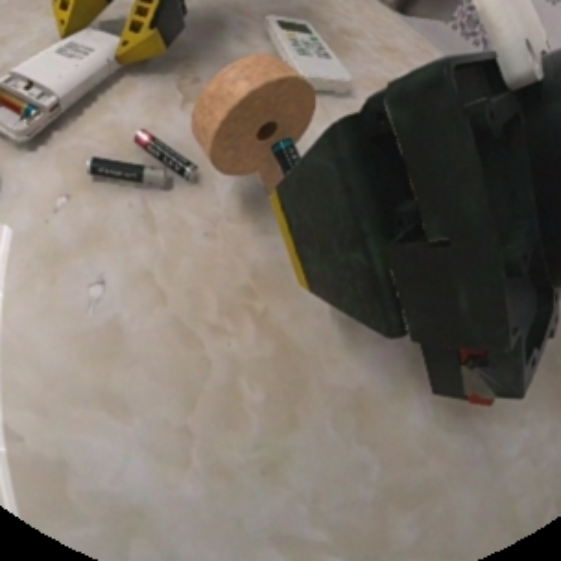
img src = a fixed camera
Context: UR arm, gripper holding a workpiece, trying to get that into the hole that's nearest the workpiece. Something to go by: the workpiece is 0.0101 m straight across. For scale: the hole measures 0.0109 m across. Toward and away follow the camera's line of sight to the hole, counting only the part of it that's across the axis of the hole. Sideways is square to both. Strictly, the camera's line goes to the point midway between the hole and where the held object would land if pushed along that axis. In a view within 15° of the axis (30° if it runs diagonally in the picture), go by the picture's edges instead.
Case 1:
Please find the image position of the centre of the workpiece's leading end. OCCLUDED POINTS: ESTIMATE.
[280, 141]
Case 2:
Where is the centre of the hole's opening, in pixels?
[267, 130]
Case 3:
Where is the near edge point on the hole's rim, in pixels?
[262, 125]
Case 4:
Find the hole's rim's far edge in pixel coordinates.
[271, 135]
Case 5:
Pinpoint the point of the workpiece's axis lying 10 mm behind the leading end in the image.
[290, 162]
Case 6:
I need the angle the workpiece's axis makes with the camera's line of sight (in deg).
79
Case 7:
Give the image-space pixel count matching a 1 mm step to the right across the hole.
2.3
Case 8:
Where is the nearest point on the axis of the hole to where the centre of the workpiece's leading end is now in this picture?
[276, 141]
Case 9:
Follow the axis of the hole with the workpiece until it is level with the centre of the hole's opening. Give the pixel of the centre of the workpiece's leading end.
[271, 131]
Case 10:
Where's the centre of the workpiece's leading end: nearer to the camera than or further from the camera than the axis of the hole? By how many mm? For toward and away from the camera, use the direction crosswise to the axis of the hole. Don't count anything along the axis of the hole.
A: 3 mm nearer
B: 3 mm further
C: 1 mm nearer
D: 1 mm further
B
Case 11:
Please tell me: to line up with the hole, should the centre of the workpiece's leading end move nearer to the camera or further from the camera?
nearer
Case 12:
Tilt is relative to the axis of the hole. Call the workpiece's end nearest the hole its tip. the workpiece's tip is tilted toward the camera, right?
yes
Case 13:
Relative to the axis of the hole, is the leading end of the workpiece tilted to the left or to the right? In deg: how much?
17° right
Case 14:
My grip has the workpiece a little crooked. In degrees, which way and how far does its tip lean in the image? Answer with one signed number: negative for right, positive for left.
-17°
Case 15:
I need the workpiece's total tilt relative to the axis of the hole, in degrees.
26
